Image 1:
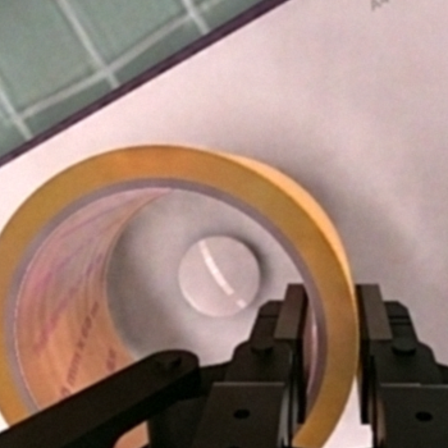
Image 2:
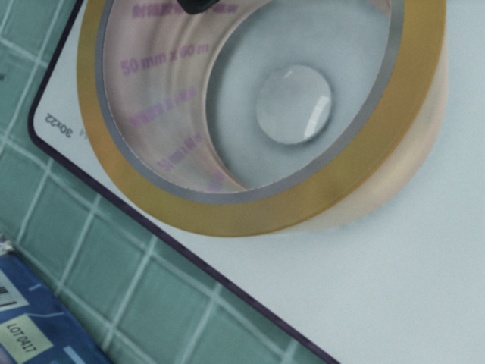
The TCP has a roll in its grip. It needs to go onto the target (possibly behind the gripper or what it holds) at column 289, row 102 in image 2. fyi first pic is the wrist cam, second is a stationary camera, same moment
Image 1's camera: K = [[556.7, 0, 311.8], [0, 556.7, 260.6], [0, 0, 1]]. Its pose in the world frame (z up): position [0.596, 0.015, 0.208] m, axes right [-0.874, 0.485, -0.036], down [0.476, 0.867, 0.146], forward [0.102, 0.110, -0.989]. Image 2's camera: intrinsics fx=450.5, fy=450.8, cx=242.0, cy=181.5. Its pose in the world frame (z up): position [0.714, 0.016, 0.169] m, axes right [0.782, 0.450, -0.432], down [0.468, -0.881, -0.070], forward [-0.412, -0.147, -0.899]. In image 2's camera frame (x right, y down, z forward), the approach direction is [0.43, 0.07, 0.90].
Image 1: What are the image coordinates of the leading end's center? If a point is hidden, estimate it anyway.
(213, 293)
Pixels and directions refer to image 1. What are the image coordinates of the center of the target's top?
(216, 278)
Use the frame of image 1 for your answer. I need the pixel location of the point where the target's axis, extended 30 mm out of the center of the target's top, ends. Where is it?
(195, 296)
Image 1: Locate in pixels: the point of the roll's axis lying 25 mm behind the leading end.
(195, 311)
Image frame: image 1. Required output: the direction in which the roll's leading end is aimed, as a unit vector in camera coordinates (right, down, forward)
[0.04, -0.16, 0.99]
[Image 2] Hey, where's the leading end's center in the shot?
(299, 94)
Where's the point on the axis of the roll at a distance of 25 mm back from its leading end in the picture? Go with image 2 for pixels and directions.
(272, 73)
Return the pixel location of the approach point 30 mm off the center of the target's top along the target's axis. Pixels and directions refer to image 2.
(255, 79)
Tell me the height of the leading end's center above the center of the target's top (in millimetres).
3
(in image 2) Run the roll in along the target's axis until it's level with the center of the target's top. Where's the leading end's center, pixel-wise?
(301, 96)
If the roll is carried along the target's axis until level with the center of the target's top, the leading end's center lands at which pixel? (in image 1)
(214, 291)
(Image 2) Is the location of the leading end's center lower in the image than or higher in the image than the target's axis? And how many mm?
2 mm higher
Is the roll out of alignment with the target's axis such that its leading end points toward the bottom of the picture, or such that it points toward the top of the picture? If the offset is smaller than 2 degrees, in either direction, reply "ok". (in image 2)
ok
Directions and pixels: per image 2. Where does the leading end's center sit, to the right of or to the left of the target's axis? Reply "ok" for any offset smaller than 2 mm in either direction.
Right
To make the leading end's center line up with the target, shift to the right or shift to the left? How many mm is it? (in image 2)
5 mm left
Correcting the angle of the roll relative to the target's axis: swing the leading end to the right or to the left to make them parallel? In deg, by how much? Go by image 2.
0.5 degrees right
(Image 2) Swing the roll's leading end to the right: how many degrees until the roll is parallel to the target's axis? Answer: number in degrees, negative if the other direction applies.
0.5
